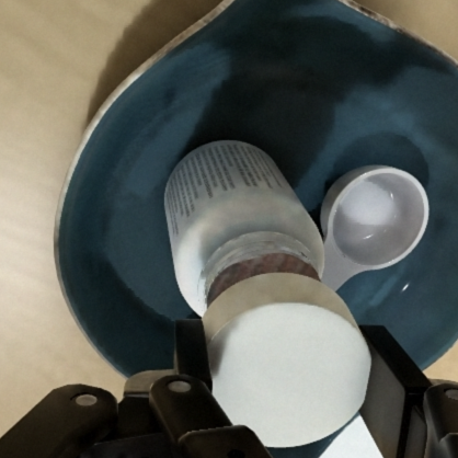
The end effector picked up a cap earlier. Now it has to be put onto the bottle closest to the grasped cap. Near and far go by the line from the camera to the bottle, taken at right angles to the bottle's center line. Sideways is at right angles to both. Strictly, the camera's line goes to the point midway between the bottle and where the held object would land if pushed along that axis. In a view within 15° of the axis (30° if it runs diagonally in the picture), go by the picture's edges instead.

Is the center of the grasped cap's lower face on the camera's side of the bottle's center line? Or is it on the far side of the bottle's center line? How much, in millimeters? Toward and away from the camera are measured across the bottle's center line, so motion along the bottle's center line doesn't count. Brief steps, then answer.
Leading end at (275, 344), bottle at (267, 306)
Gap along the axis ≈ 17.1 mm
Pushed straight on, it lands at (262, 310)
Its miss has a component of 1.7 px away from the camera
Scale that way ≈ 2.74 px/mm
Offset = 1.7 / 2.74 = 0.6 mm
Final answer: far side, 0.6 mm
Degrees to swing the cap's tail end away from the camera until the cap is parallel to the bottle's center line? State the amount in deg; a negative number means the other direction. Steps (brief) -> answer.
Leading end at (275, 344)
10 mm back along its center line: (280, 364)
If it were straight, that would be at (283, 367)
The difference has a component of 3.3 px towards the camera
At about 2.98 px/mm, that's 3.3 / 2.98 = 1.1 mm
Its tail end leans asin(1.1 / 10) = 6° that way, so its leading end points away from the camera
Final answer: 6
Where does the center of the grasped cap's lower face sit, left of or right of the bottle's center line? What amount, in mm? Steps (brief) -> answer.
Leading end at (275, 344), bottle at (267, 306)
Gap along the axis ≈ 17.1 mm
Pushed straight on, it lands at (262, 310)
Its miss has a component of 6.0 px left
Scale that way ≈ 3.35 px/mm
Offset = 6.0 / 3.35 = 1.8 mm
Final answer: left, 1.8 mm
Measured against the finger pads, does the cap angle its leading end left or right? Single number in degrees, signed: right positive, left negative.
0
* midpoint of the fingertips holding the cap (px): (274, 352)
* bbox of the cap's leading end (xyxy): [195, 271, 355, 409]
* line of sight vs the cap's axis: 32°
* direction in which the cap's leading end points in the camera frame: [0.02, -0.38, 0.92]
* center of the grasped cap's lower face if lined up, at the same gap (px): (280, 340)
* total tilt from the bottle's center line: 7°
